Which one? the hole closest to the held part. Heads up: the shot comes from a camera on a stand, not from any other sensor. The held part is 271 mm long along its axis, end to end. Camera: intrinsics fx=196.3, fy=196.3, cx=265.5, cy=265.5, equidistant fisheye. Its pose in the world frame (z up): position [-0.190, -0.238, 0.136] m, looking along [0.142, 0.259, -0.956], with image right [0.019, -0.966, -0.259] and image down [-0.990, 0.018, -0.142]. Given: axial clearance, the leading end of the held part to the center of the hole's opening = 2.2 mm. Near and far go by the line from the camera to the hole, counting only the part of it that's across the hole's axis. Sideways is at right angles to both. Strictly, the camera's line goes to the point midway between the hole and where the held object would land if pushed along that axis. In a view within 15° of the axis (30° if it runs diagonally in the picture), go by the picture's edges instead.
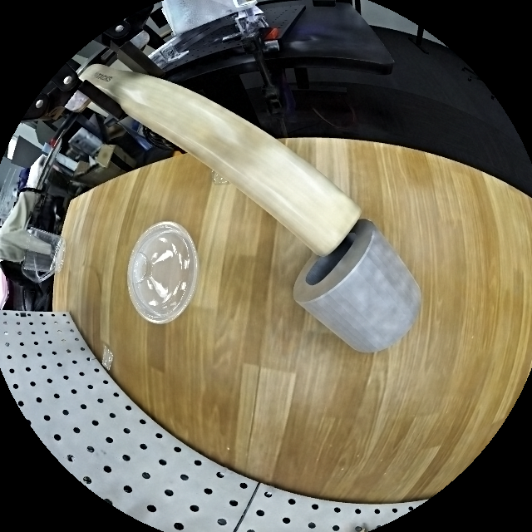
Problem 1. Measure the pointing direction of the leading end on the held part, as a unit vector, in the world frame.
[-0.60, -0.71, -0.37]

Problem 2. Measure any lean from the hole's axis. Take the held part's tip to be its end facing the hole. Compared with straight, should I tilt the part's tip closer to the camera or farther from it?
Farther from the camera.
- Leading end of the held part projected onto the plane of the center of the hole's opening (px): [344, 237]
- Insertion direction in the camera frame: [0.75, 0.64, 0.14]
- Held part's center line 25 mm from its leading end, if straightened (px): [297, 192]
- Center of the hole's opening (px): [329, 257]
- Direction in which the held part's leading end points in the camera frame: [0.77, 0.63, 0.08]

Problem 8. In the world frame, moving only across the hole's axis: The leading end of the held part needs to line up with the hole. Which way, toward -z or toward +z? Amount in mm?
1.8 mm +z

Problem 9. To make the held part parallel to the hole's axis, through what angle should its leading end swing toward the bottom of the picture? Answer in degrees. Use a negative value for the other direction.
+2

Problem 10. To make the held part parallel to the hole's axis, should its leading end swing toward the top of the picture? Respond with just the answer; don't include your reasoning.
No

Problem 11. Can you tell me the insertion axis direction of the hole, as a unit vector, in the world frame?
[-0.60, -0.68, -0.42]
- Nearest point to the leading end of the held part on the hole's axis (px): [326, 253]

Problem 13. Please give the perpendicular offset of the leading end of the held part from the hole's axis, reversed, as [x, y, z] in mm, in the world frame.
[-9.0, 6.9, 1.8]
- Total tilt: 4°
